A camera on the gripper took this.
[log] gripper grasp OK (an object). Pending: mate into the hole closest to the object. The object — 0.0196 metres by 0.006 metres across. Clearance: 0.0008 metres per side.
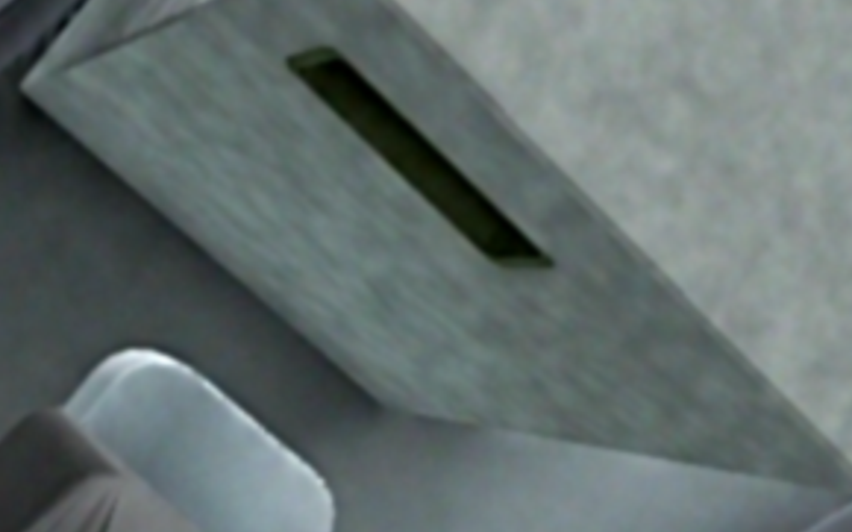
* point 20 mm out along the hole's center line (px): [258, 387]
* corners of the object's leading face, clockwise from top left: [135, 332], [162, 342], [351, 500], [316, 483]
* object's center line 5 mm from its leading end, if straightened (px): [201, 476]

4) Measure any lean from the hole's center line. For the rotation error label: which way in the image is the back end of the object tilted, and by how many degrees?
Left, 2°
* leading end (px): [244, 417]
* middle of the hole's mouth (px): [420, 164]

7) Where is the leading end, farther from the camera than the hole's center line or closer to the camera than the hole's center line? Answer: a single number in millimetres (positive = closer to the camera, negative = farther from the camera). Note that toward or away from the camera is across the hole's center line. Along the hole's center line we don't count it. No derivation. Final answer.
0
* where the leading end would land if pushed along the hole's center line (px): [425, 165]
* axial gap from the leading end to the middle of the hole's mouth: 22 mm

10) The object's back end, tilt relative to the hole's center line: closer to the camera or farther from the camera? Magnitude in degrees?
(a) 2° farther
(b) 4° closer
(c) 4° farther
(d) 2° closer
c
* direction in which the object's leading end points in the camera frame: [0.61, -0.79, 0.12]
